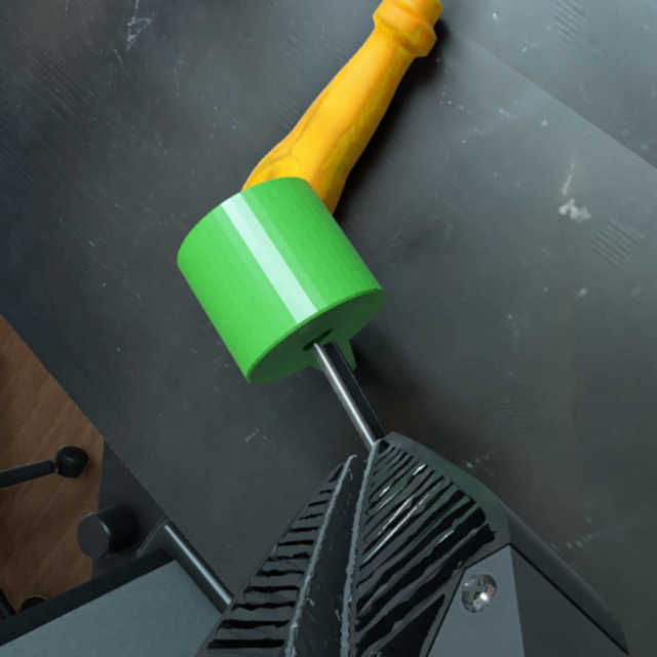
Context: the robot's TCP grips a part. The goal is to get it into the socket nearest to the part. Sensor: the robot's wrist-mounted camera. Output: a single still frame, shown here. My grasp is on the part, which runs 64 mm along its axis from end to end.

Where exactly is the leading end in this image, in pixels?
[320, 340]

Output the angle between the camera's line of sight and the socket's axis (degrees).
76.2

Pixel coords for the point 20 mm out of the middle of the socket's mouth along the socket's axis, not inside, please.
[368, 416]

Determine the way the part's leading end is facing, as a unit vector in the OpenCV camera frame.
[-0.48, -0.84, 0.24]

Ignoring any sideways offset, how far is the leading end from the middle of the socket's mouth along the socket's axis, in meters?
0.003 m

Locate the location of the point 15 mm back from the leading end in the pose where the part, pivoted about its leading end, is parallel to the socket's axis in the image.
[359, 401]

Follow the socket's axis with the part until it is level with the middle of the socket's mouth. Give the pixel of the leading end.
[313, 330]

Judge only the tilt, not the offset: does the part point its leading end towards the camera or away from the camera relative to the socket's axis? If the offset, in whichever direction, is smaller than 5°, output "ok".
ok

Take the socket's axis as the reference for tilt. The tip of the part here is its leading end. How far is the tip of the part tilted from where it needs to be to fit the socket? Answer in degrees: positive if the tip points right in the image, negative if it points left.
+3.2°

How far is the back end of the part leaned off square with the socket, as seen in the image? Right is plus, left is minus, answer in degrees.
-3.2°

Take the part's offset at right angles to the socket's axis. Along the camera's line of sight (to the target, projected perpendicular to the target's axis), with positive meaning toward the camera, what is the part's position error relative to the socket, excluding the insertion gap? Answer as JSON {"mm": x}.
{"mm": 9}
